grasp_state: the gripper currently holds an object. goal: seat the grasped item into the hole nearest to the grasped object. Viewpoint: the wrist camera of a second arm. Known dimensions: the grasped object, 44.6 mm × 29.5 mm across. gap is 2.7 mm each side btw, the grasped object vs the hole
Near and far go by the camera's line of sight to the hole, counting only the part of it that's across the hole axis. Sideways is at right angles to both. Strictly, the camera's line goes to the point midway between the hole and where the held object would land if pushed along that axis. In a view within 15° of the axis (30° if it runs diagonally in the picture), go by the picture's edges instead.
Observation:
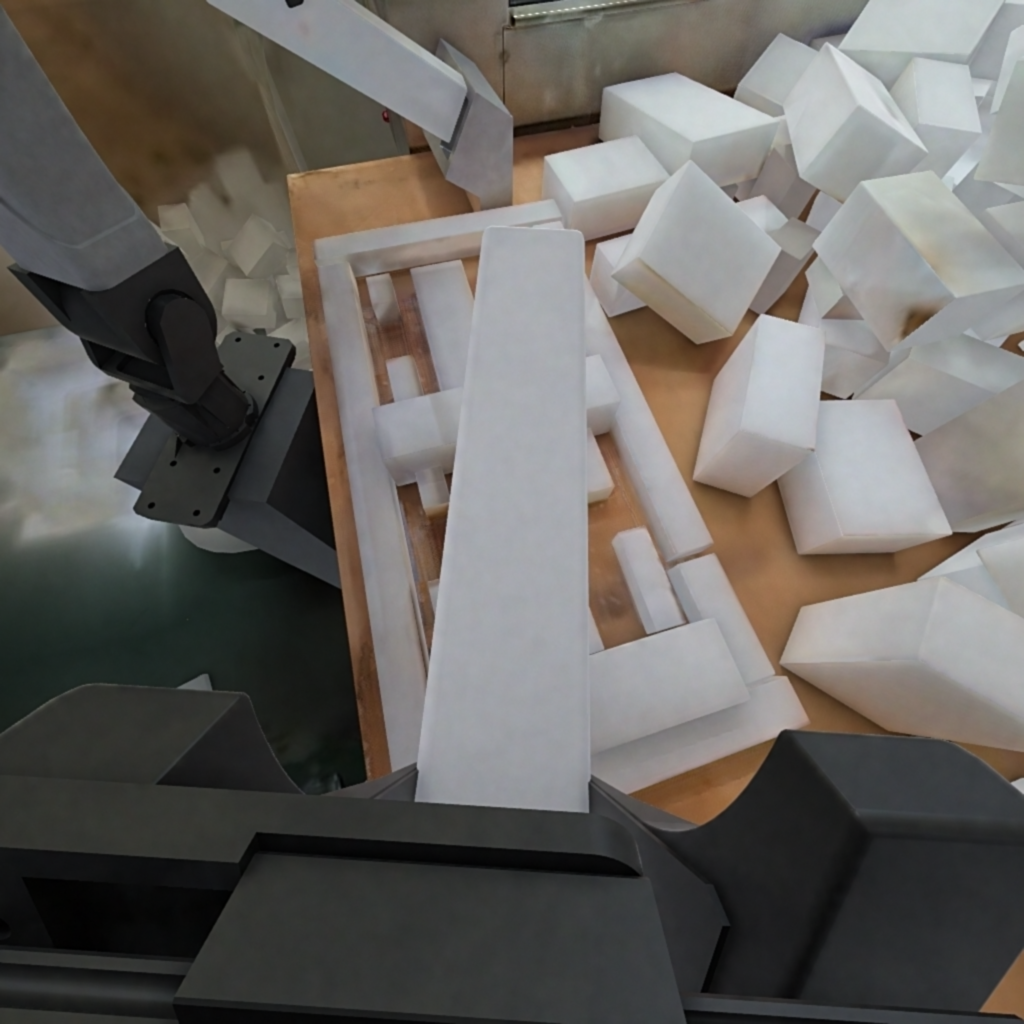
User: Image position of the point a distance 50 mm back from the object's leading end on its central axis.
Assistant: (405, 78)
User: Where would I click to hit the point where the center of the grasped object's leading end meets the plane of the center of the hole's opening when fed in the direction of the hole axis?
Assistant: (457, 111)
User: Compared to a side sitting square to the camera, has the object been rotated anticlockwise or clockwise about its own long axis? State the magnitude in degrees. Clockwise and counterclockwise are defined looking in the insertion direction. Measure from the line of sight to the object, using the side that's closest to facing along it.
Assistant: clockwise, 15 degrees
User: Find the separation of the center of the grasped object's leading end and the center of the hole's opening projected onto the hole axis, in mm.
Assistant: 1.7 mm
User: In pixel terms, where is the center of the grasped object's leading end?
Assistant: (456, 110)
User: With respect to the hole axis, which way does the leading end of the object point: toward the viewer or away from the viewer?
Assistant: toward
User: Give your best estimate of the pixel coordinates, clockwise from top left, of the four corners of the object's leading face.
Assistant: (463, 75), (468, 89), (449, 144), (445, 129)
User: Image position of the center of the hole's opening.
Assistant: (453, 124)
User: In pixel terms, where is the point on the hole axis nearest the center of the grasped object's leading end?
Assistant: (451, 123)
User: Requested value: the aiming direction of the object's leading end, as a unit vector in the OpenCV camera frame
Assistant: [0.84, 0.06, 0.54]
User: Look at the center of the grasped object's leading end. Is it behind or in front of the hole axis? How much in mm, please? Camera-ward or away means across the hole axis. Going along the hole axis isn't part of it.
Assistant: Can't tell exactly from this view: probably between 5.0 mm in front and 6.0 mm behind. A closer look or another angle would help.
